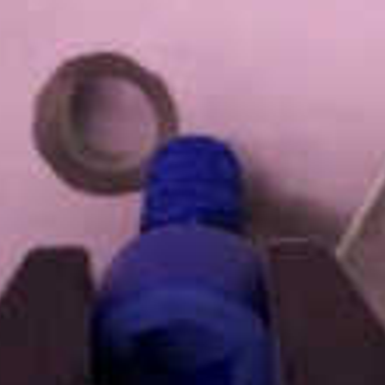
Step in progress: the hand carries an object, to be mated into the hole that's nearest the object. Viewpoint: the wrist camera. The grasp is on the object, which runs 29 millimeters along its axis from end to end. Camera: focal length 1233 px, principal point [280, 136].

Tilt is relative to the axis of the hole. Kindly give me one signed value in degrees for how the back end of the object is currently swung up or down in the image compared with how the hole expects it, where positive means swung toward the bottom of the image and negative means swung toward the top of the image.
+14°
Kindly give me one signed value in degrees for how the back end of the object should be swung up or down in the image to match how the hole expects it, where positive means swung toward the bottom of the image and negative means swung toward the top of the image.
-14°
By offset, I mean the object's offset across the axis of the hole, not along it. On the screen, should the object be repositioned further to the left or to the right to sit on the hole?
It should be repositioned further to the left.
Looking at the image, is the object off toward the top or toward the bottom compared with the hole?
It's off toward the bottom of the image.
